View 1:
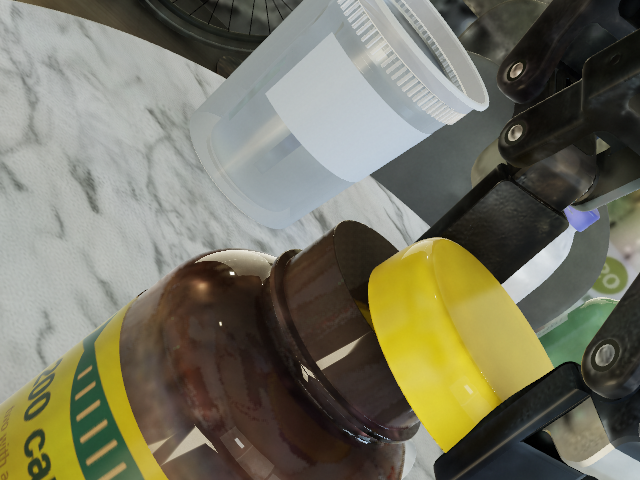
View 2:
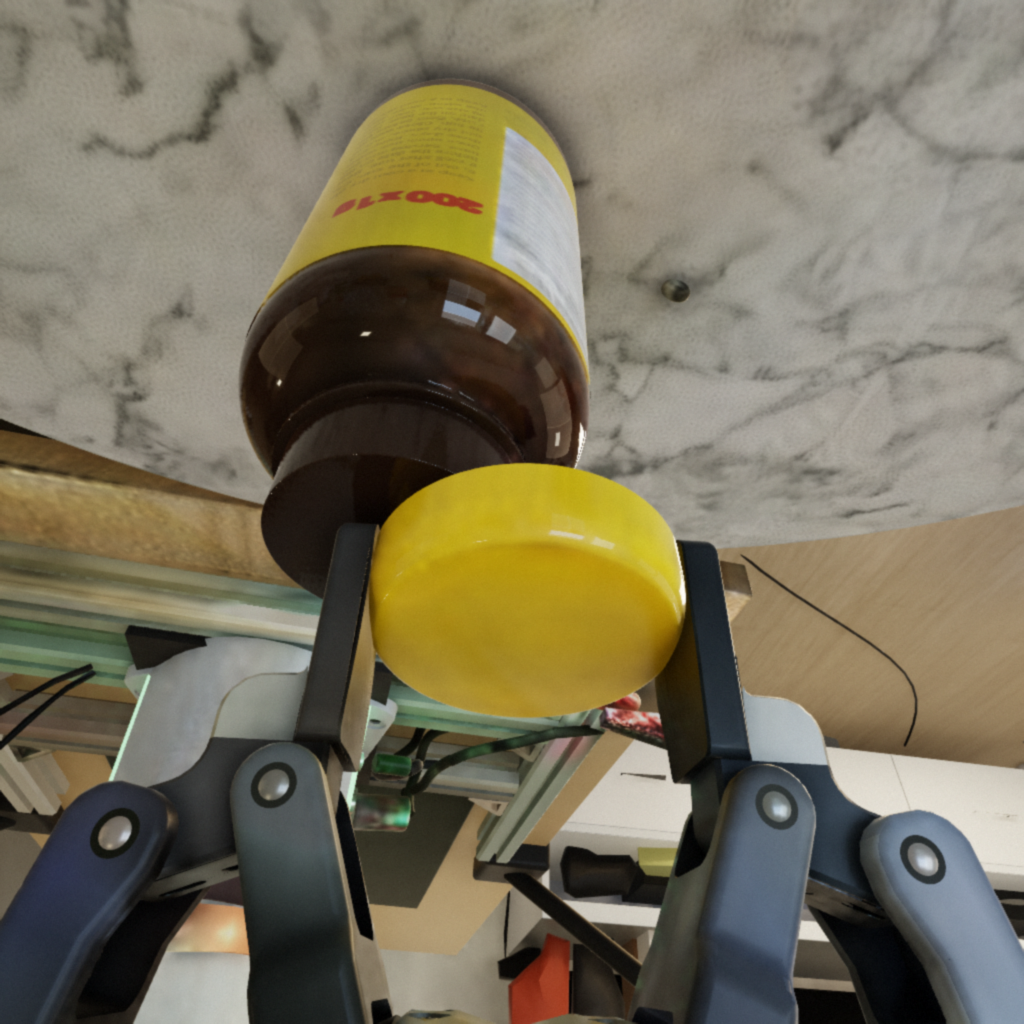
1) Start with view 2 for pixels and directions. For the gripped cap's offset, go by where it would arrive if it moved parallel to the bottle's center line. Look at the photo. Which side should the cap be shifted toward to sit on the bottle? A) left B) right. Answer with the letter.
A

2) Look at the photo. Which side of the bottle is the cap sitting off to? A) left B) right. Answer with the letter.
B

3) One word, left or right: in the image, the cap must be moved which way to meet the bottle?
left

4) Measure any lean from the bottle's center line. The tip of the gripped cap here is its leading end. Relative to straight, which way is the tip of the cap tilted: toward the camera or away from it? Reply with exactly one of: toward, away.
away

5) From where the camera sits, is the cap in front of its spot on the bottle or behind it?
in front

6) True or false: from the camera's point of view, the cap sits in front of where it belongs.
True

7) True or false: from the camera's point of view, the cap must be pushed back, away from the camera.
True
